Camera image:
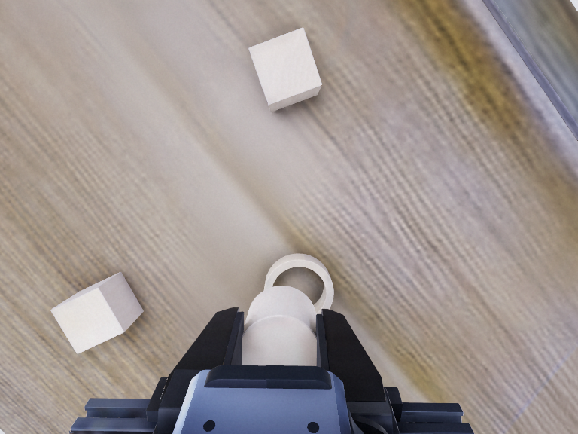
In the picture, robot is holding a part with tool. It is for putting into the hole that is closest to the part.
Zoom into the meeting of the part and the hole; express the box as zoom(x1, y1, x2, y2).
zoom(190, 200, 390, 400)
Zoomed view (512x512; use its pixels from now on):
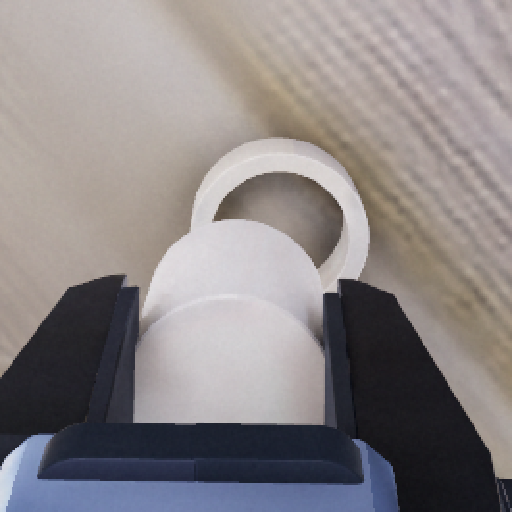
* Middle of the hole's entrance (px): (279, 240)
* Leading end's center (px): (236, 303)
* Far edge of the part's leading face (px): (240, 385)
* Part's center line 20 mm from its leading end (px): (231, 360)
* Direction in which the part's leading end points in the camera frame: [0.02, -0.15, 0.99]
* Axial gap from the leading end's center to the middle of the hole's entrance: 60.9 mm
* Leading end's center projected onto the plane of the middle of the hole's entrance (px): (239, 191)
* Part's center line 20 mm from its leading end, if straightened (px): (235, 360)
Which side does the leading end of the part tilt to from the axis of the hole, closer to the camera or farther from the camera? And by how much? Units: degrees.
0 degrees
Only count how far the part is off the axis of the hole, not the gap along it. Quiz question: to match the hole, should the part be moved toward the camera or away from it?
Away from it
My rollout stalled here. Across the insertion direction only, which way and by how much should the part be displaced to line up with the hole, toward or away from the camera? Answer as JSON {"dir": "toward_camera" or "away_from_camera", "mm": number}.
{"dir": "away_from_camera", "mm": 12.1}
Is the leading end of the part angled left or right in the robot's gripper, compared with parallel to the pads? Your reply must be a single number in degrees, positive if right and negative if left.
0
